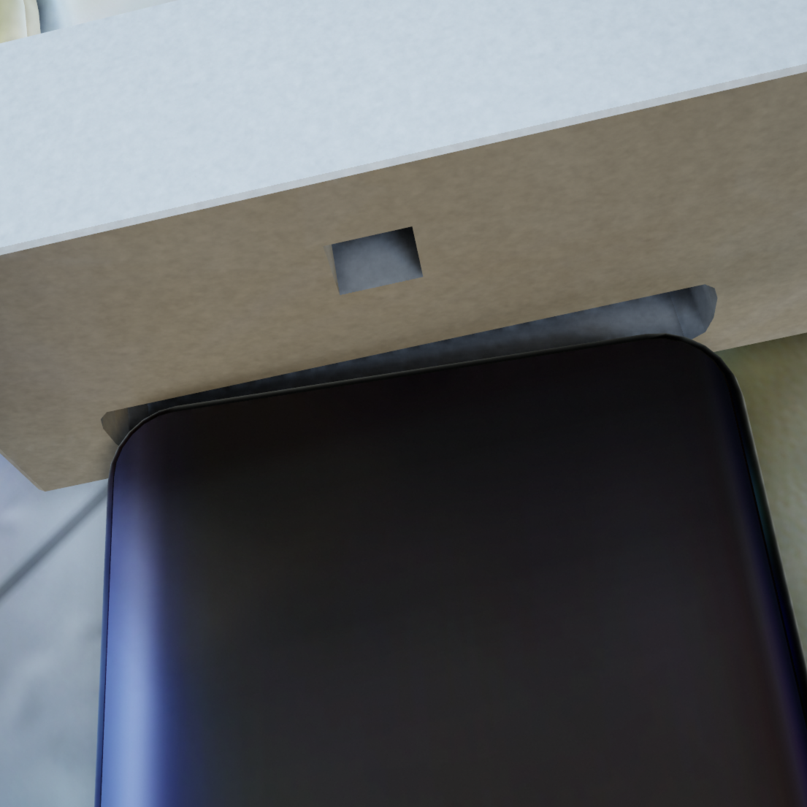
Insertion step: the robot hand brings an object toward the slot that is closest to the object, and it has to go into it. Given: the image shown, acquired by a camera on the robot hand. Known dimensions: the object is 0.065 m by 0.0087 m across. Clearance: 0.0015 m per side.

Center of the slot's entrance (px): (406, 375)
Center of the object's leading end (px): (407, 379)
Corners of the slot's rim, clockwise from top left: (92, 415), (721, 280), (709, 337), (130, 459)
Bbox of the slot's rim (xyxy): [92, 280, 721, 459]
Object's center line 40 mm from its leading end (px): (442, 782)
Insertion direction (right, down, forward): [-0.14, -0.85, 0.51]
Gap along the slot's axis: 3.0 mm
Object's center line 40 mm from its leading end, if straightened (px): (482, 773)
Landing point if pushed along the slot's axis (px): (402, 355)
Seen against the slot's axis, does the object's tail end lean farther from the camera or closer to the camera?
Farther
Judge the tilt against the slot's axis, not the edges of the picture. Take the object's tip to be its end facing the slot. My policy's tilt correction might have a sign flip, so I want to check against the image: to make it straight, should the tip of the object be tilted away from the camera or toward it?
The tip should be tilted away from the camera.
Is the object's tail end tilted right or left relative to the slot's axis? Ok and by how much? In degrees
Left, 5 deg
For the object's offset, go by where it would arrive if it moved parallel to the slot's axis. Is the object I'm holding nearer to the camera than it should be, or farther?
It's nearer than it should be.
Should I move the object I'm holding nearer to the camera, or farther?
I should move it farther.
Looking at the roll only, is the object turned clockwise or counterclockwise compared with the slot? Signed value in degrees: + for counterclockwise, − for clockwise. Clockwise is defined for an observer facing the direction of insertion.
3
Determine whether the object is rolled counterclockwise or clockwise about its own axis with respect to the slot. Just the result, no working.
Counterclockwise
